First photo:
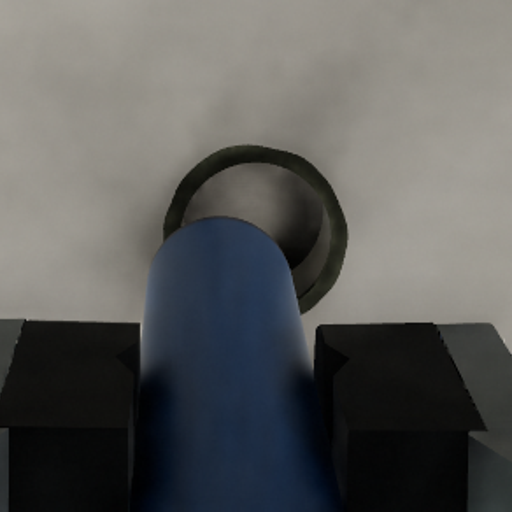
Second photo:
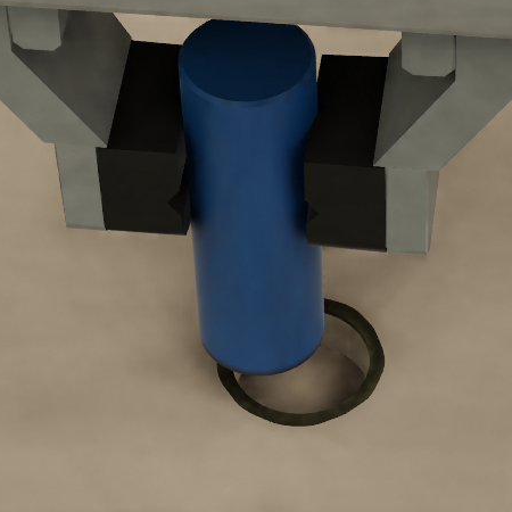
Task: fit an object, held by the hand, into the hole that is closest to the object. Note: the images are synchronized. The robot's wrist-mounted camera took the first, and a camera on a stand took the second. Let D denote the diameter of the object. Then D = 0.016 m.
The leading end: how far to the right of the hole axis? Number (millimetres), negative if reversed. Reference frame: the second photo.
-4.8

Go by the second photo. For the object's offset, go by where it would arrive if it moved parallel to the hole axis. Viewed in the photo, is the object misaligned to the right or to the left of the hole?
Left

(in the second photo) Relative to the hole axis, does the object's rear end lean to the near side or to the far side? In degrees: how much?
far side, 1°

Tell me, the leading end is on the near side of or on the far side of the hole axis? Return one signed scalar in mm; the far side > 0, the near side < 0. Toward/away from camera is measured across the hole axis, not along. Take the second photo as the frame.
-1.3

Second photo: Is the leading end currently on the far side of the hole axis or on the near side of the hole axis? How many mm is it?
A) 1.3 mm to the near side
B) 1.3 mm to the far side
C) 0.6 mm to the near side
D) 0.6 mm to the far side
A
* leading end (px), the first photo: (219,286)
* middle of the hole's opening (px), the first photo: (255,237)
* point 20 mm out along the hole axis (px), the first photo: (269,324)
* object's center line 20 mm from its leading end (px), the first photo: (226,389)
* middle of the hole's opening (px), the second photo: (300,359)
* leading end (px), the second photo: (261,329)
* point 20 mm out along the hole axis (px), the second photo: (296,258)
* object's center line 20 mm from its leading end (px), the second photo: (256,224)
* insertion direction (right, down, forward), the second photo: [0.07, 0.68, 0.73]
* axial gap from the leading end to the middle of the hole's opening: 7.9 mm
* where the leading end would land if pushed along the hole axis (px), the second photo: (264,368)
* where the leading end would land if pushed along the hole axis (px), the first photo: (217,255)

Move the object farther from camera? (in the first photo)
No

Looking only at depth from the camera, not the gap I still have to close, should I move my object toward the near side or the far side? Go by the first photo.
Toward the near side.

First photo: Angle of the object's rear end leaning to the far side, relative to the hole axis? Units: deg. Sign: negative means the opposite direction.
-1
